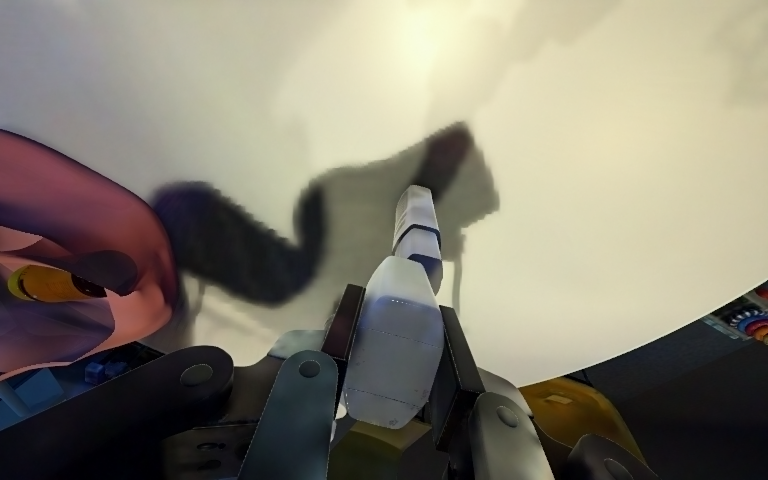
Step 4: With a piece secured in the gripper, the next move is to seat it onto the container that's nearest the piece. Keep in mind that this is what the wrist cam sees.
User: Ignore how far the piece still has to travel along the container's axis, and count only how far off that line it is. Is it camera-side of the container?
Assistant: Yes.
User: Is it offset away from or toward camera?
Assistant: Toward
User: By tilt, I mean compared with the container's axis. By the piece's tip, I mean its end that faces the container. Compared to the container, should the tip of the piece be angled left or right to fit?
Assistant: Right.
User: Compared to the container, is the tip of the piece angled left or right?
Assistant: Left.
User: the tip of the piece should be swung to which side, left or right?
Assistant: right
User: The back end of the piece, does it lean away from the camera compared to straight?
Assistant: No
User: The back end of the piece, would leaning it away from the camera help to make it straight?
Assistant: Yes
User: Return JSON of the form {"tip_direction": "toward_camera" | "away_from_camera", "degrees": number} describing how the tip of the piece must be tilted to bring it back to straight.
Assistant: {"tip_direction": "toward_camera", "degrees": 19}
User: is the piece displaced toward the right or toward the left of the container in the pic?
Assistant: toward the left
